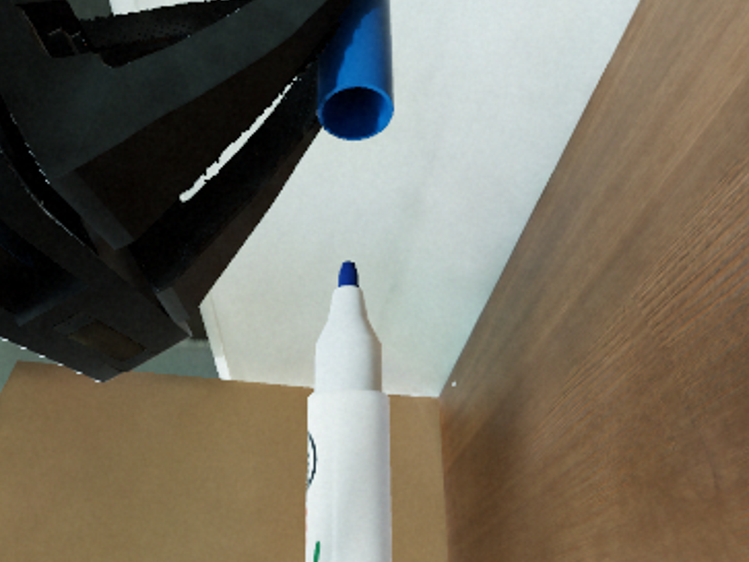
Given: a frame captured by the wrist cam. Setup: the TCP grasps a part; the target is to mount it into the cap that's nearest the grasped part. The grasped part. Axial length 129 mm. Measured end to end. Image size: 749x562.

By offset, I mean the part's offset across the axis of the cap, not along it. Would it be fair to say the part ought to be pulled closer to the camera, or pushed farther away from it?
pulled
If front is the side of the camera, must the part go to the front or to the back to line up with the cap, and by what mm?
To the front, 3.1 mm.
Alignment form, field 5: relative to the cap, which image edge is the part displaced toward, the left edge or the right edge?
Left edge
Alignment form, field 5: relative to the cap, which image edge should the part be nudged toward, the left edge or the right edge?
Right edge
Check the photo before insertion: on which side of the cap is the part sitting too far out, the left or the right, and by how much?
The left, 1.9 mm
